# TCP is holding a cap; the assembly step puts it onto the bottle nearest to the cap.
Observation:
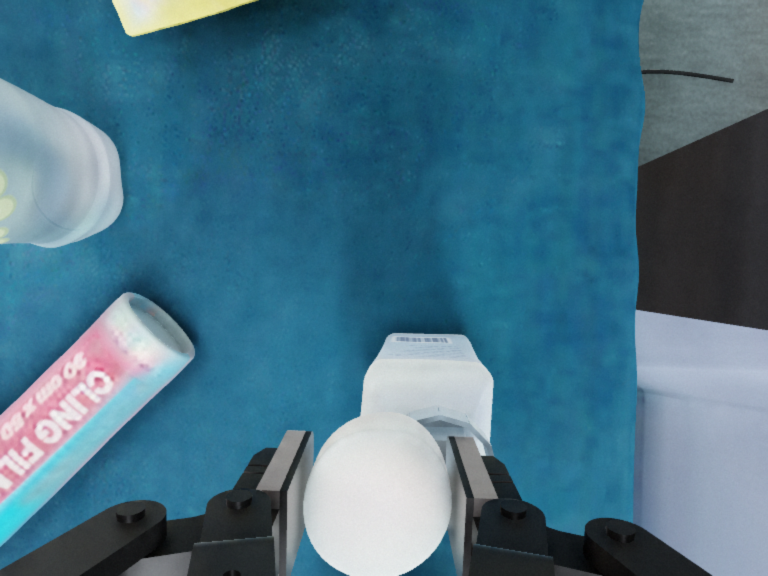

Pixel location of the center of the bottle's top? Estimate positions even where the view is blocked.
(438, 474)
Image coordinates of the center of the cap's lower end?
(379, 480)
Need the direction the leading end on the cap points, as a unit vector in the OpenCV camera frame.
[0.02, -0.01, 1.00]
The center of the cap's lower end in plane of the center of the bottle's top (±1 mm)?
No
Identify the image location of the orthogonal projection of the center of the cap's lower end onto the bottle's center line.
(439, 483)
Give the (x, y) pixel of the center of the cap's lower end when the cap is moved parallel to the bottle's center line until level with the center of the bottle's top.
(380, 472)
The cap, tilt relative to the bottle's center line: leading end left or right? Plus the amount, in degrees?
0 degrees
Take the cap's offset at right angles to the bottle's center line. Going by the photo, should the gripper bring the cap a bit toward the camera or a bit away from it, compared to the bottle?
A bit away from the camera, 1.2 mm.
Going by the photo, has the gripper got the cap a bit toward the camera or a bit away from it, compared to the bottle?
A bit toward the camera, 1.2 mm.
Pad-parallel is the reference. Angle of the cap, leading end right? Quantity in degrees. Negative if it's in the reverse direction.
1
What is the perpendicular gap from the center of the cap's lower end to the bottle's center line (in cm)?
1.58
